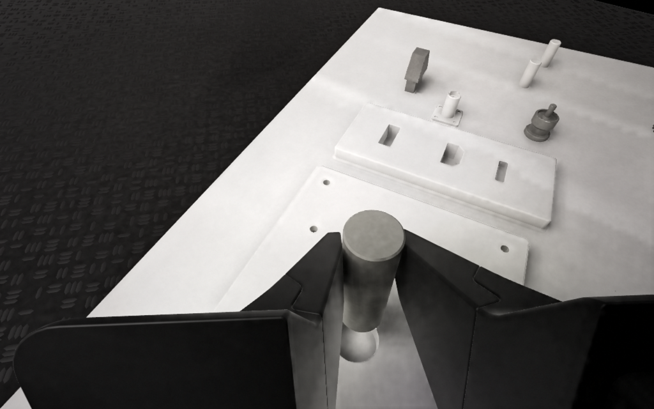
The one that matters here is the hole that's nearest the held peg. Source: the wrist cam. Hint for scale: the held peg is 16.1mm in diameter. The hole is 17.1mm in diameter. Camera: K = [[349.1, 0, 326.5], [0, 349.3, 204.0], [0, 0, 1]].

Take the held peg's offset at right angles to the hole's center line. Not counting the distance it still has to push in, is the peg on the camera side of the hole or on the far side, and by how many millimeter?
On the far side, 6.3 mm.

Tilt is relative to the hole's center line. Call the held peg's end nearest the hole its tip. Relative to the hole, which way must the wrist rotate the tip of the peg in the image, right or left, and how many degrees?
Left, 2 degrees

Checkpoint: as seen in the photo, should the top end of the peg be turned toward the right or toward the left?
right

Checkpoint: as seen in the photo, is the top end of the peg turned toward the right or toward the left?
left
